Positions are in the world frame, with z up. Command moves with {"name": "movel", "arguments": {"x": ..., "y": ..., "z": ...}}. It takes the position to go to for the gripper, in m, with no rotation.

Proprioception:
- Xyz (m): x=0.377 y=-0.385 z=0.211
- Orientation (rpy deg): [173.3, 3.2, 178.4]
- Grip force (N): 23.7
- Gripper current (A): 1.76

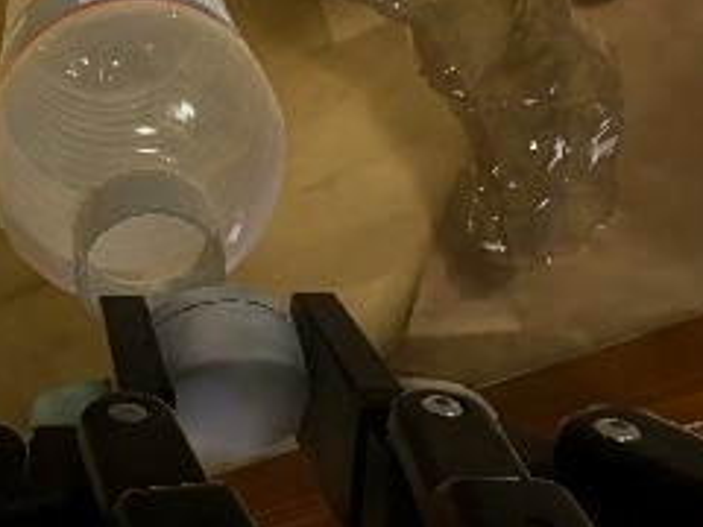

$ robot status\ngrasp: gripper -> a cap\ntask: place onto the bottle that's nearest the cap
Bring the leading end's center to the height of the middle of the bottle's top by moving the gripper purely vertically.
{"name": "movel", "arguments": {"x": 0.377, "y": -0.385, "z": 0.198}}
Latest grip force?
23.7 N
